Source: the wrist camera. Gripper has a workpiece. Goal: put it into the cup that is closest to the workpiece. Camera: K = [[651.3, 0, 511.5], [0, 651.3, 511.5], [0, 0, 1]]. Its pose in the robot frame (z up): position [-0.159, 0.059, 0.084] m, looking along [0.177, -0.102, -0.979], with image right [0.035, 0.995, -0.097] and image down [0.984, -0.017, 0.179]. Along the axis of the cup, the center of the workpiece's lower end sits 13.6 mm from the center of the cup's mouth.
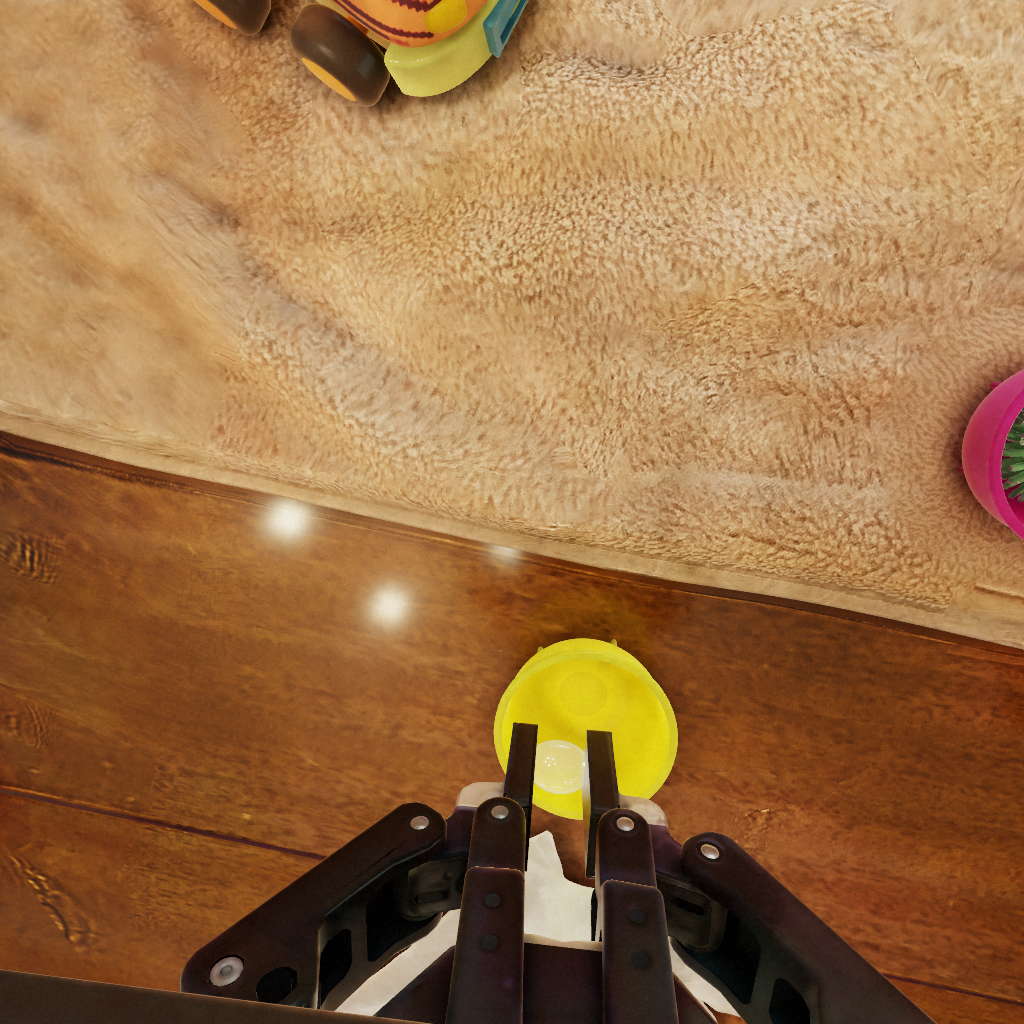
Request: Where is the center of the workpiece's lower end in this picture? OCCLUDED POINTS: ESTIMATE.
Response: (559, 759)
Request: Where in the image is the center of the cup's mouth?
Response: (584, 738)
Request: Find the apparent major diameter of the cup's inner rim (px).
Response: 169
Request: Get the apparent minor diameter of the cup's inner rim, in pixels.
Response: 153
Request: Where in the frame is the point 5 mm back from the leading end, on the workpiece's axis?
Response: (558, 772)
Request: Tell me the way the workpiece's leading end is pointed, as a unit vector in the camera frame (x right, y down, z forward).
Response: [0.09, -0.41, 0.91]
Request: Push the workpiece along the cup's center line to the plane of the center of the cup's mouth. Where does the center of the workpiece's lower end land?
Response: (560, 737)
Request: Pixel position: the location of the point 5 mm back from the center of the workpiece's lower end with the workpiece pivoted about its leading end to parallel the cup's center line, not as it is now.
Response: (558, 769)
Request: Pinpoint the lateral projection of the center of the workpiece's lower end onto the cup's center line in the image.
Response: (585, 761)
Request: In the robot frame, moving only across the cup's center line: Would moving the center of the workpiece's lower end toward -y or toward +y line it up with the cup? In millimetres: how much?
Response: 8.0 mm +y
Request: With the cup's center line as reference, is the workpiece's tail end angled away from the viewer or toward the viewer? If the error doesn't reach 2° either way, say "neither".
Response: away
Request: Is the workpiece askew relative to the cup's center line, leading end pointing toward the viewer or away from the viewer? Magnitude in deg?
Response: 14° toward
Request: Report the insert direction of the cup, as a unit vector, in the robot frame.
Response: [0.00, 0.00, -1.00]
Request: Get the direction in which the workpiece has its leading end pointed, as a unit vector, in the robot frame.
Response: [-0.24, 0.00, -0.97]
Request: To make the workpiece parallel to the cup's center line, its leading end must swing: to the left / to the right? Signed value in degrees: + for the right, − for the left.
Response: 0
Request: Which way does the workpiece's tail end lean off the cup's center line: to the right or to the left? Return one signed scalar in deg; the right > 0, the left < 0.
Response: 0
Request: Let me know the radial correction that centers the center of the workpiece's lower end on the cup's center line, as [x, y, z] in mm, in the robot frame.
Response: [0.4, 8.0, 0.0]
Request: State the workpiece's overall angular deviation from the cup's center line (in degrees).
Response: 14
